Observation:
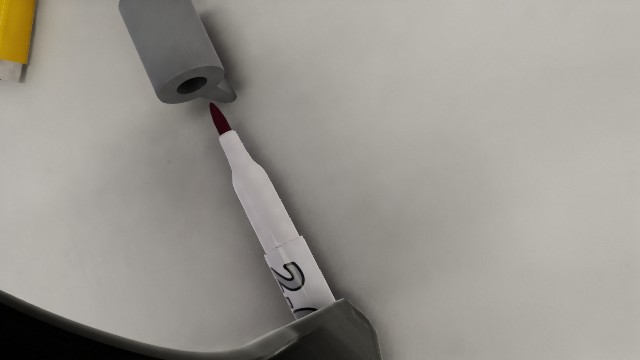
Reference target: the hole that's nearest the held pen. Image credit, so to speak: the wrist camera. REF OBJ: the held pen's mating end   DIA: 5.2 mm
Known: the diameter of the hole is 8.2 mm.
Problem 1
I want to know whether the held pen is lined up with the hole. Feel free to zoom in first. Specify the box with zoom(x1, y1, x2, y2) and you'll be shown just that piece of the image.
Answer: zoom(120, 50, 280, 210)
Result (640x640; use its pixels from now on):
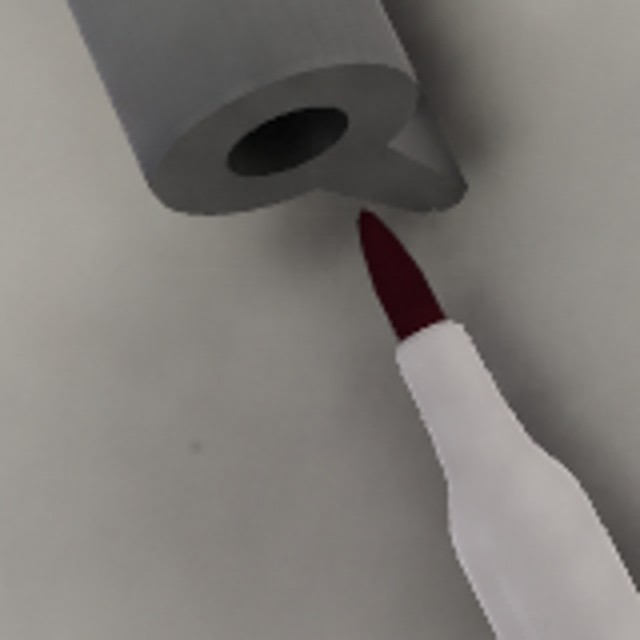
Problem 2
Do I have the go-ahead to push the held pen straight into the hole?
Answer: No. Tilt the held pen's rear end 2° left and 4° toward the camera, pivoting on its leading end. Move the held pen 2.4 mm left. Then push it straight in.
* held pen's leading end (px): (362, 210)
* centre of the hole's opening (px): (287, 142)
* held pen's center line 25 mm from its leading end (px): (540, 561)
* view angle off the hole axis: 66°
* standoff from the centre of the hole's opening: 5.9 mm
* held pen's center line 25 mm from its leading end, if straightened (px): (525, 563)
